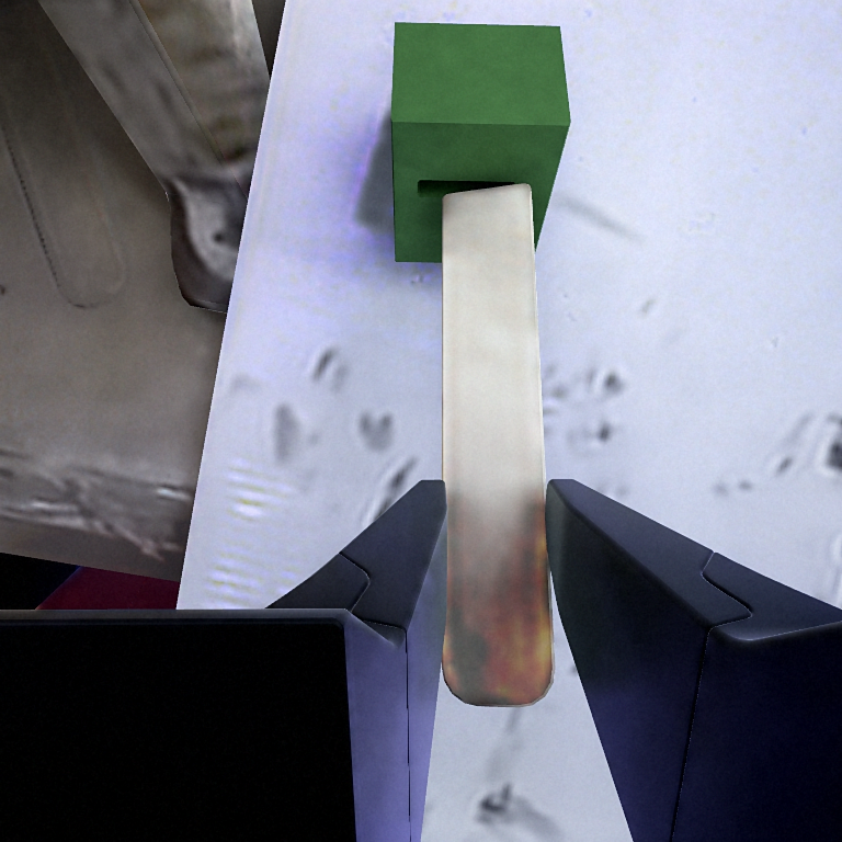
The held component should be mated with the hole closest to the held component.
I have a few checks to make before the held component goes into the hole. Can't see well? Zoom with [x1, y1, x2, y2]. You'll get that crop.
[270, 70, 700, 500]
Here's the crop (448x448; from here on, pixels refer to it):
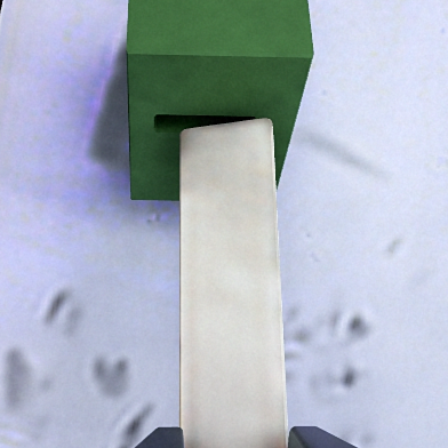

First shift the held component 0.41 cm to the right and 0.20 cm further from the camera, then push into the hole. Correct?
Not yet. That move goes the wrong way. Tilt the held component's back end 6 deg nearer to the camera, pivoting on its leading end. Turn it 14 deg clockwise, as seen from its back end. Shift the held component 0.41 cm to the left and 0.20 cm further from the camera. Then guide it straight in.
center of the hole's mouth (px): (204, 124)
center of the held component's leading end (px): (225, 126)
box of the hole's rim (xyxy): [153, 114, 256, 134]
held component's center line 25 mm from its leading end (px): (228, 240)
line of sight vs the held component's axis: 52 deg
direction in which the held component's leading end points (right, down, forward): [0.01, -0.95, 0.32]
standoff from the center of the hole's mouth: 0.27 cm
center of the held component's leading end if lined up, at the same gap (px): (204, 135)
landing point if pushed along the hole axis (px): (225, 115)
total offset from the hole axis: 0.46 cm
